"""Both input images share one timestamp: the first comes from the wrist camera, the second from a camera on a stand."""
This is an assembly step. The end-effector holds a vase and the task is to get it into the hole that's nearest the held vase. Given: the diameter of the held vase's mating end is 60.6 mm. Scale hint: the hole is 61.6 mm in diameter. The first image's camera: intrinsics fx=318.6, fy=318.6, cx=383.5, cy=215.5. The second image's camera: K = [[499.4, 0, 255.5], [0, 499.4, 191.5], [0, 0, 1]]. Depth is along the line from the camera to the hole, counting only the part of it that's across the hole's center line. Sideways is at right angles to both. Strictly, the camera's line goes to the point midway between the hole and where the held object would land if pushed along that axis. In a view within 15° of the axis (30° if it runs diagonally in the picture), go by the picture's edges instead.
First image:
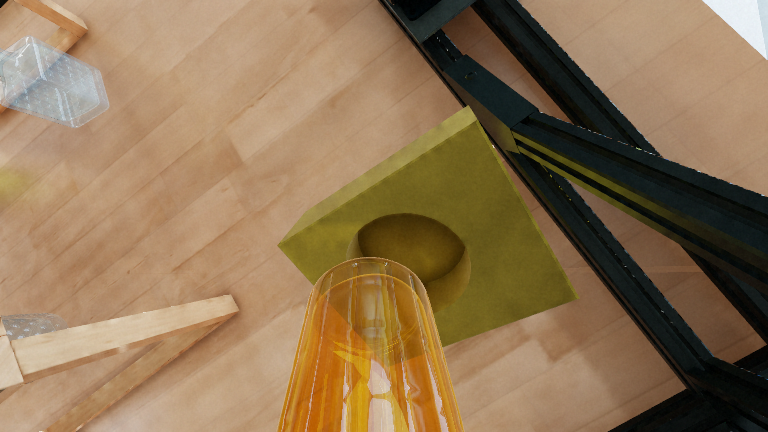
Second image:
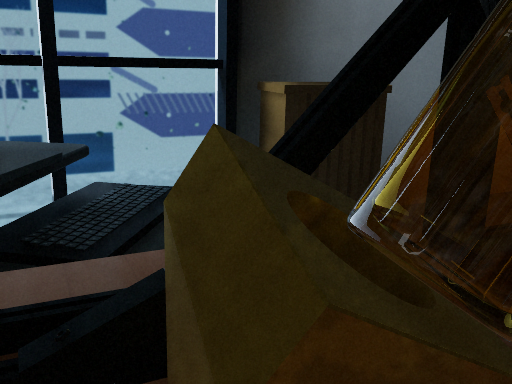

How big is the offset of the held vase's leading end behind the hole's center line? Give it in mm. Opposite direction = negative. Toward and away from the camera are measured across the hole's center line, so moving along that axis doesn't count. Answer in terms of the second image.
-13.8
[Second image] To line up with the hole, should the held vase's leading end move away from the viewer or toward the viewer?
Away
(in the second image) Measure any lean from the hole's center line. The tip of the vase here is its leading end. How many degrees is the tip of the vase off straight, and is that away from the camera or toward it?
11°, toward the camera
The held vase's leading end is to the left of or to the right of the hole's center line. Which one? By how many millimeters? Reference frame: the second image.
Right, 22.3 mm
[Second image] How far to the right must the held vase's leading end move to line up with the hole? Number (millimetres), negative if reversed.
-22.3
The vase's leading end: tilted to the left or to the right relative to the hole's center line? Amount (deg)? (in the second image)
Right, 3°
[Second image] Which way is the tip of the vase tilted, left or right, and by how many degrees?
Right, 3 degrees
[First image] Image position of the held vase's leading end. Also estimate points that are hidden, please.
(368, 303)
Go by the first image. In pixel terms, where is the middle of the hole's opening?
(406, 269)
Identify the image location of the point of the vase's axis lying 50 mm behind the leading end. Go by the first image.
(370, 396)
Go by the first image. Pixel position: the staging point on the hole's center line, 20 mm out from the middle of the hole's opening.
(402, 296)
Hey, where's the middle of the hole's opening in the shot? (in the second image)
(360, 244)
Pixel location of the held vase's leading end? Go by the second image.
(423, 281)
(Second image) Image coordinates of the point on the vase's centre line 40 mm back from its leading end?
(503, 173)
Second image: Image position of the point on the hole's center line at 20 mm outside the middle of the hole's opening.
(396, 198)
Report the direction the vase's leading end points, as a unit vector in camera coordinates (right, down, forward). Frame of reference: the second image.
[-0.57, 0.82, 0.06]
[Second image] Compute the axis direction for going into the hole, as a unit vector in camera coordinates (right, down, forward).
[-0.55, 0.79, 0.26]
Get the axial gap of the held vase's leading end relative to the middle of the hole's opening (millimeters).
6.3 mm
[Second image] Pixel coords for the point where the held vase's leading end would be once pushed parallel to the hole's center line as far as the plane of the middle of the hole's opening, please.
(410, 297)
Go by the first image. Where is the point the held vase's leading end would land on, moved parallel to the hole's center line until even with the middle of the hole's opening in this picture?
(371, 295)
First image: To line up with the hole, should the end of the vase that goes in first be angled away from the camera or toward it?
toward
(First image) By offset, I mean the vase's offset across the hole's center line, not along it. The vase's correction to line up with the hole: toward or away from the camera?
Toward
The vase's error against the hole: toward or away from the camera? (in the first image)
Away
